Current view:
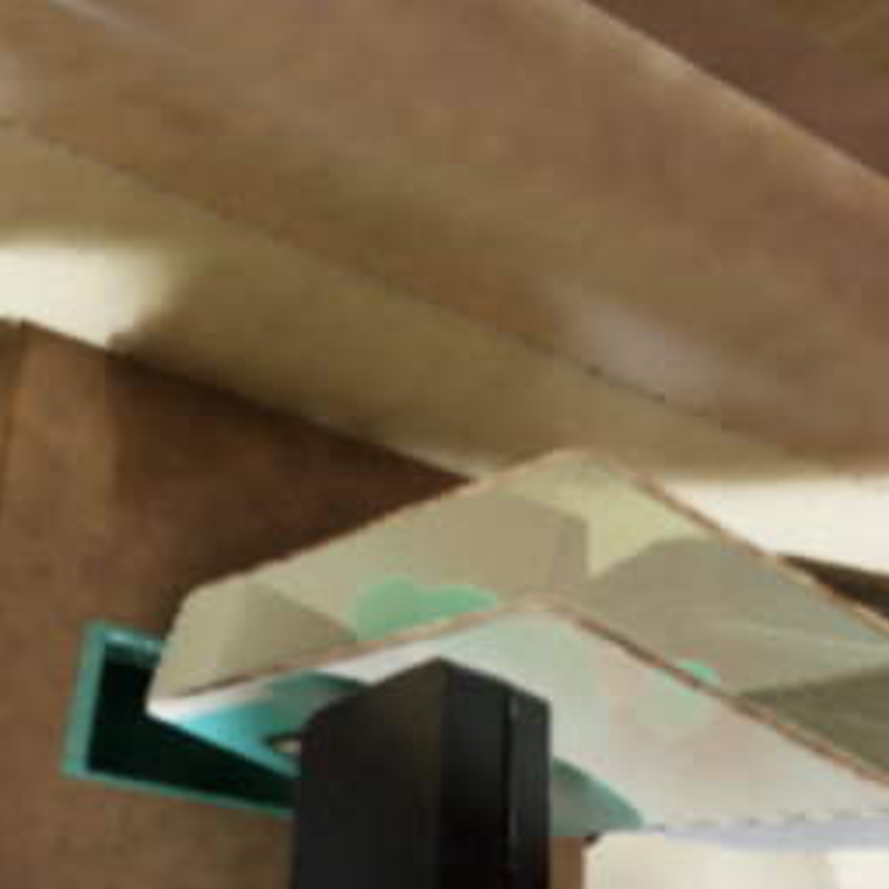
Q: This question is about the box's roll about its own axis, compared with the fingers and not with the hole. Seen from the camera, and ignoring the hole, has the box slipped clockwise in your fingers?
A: Yes
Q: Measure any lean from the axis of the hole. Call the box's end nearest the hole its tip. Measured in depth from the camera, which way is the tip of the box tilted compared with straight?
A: Away from the camera
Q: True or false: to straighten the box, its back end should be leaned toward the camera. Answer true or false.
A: false
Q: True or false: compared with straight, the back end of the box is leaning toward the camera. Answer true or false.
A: true
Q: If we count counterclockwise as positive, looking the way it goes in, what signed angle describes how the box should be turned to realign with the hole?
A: 12°
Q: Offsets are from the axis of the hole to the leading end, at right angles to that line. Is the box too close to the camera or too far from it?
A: Too far
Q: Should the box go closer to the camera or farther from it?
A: Closer
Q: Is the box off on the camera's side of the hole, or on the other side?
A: the other side
